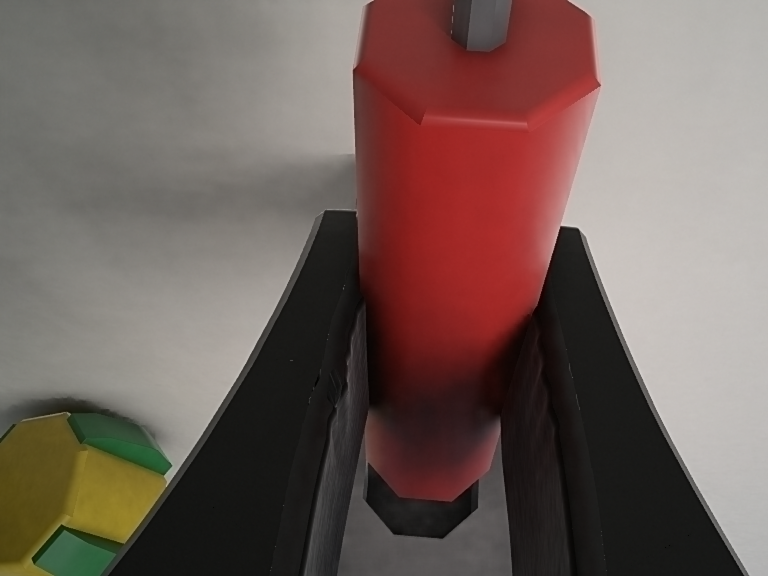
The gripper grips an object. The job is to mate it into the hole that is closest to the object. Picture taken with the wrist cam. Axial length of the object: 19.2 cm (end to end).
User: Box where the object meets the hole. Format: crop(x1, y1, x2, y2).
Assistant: crop(130, 116, 590, 576)
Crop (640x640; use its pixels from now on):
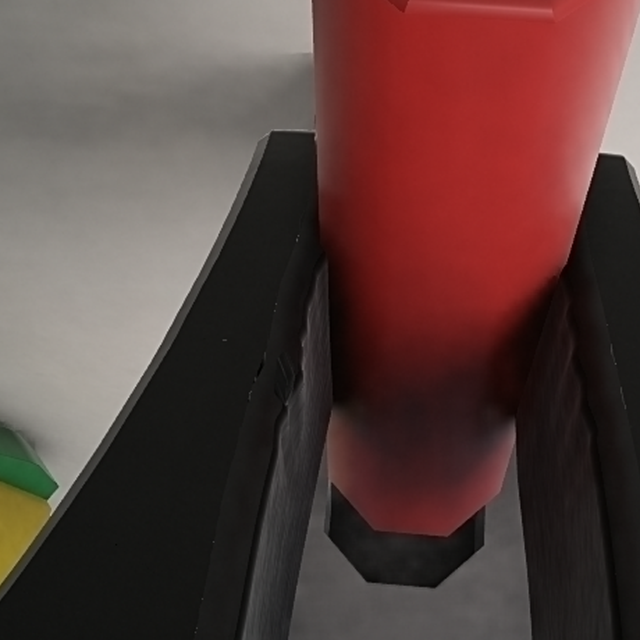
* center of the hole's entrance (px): [405, 506]
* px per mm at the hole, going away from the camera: 7.6
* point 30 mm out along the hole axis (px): [418, 400]
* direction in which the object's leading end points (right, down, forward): [0.00, 0.57, 0.82]
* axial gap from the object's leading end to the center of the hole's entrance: 0.0229 m
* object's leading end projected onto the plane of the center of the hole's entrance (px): [405, 530]
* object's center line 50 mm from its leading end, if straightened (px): [451, 168]
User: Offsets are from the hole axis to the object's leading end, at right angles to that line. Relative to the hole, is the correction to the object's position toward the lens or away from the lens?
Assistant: Away from the lens
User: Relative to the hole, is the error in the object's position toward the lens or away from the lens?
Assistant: Toward the lens
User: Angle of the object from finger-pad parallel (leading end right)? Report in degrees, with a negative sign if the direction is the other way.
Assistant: 0.0
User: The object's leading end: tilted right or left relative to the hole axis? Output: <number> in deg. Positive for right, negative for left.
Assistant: 0.1
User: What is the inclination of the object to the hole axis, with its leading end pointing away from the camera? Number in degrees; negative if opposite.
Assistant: -0.4
